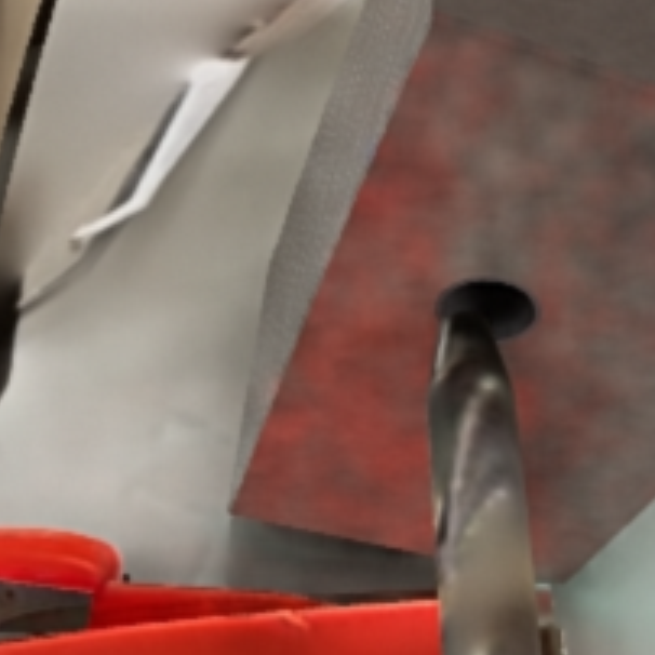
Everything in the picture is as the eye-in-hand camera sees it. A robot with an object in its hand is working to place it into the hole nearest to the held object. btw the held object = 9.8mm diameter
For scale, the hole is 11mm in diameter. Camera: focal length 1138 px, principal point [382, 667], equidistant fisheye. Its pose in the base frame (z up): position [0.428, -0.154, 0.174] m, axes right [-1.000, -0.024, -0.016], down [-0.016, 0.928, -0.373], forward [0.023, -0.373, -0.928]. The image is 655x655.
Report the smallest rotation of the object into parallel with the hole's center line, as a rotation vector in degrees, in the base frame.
[1, 0, -6]

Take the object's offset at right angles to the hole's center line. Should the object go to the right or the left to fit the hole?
It should go to the right.

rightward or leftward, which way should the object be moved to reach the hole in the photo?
rightward

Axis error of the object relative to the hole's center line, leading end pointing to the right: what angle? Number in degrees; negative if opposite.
-6

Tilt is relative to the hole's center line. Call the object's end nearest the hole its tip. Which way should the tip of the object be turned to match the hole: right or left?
Right

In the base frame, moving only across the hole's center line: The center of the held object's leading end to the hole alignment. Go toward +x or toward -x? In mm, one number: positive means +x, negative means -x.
-2.7

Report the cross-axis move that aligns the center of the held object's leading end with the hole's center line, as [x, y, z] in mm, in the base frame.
[-2.7, 0.1, 0.5]

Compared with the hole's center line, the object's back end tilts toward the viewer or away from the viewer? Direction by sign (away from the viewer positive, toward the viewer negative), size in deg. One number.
+1

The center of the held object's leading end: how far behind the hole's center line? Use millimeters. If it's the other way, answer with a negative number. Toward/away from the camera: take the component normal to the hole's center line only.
+0.4

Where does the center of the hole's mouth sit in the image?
[488, 311]

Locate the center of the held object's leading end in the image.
[464, 327]

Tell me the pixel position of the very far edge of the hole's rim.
[486, 340]

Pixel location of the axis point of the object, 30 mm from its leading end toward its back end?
[483, 556]

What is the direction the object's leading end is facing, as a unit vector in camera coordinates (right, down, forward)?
[-0.03, -0.93, 0.36]

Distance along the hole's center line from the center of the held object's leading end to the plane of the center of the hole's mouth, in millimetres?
2.3 mm

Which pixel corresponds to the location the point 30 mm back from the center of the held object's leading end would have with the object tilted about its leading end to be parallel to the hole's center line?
[452, 554]

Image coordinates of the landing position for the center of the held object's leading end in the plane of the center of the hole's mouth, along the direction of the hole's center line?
[464, 312]
